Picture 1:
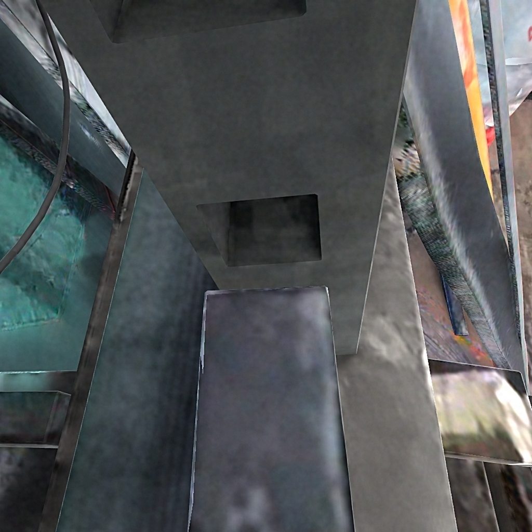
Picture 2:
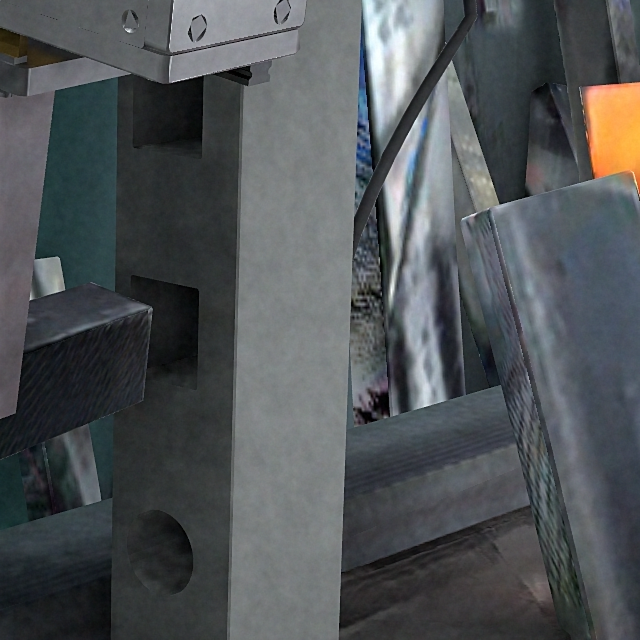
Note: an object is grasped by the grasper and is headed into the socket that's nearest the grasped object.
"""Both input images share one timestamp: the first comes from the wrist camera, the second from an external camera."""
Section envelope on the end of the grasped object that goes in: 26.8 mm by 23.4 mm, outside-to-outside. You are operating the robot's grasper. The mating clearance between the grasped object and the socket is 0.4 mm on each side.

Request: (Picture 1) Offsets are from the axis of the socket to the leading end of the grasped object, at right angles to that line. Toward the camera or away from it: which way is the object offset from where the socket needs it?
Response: Toward
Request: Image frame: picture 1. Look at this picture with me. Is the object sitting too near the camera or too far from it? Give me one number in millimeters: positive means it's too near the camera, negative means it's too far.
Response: +0.7 mm
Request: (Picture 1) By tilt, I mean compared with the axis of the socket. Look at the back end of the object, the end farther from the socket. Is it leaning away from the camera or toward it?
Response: Away
